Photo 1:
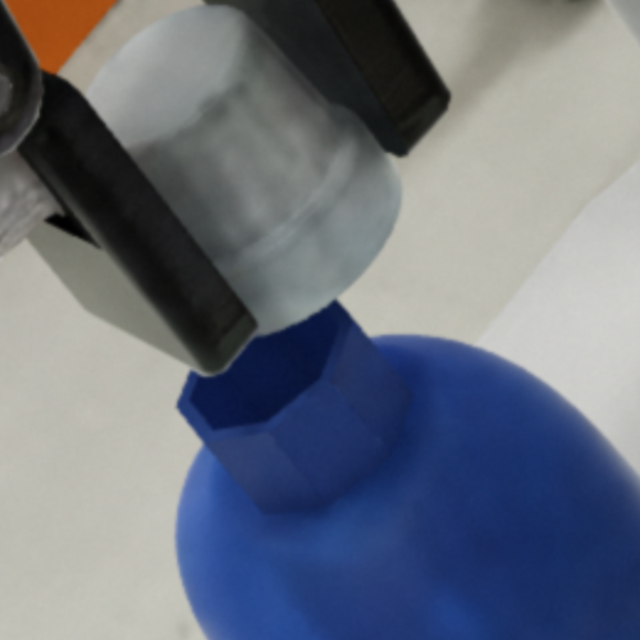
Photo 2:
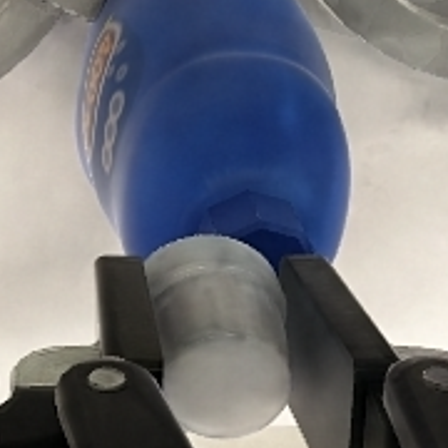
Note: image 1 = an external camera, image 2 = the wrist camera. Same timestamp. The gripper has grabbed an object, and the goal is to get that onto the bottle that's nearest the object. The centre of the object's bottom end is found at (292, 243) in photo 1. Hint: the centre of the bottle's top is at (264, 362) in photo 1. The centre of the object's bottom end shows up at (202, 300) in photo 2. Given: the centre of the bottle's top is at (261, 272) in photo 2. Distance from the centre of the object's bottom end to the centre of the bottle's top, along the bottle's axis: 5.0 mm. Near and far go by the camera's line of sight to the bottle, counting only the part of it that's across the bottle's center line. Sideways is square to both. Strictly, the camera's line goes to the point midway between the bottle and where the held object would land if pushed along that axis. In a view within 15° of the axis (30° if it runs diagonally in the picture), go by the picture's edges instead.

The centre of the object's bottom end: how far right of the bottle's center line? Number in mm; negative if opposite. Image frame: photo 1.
+9.1

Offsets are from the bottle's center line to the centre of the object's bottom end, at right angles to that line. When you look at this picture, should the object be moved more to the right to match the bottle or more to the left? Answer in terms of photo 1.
left
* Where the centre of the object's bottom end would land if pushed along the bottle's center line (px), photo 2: (198, 284)

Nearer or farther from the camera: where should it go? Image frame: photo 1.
nearer
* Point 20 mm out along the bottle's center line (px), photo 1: (152, 223)
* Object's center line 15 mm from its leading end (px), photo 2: (217, 354)
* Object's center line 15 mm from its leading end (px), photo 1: (209, 137)
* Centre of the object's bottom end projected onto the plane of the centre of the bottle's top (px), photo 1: (319, 278)
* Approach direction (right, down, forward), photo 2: [0.05, -0.38, 0.92]

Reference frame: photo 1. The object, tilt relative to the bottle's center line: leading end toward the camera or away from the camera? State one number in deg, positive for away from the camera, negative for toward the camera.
0
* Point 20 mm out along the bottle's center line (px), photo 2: (288, 341)
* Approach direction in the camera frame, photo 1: [0.52, 0.64, 0.57]
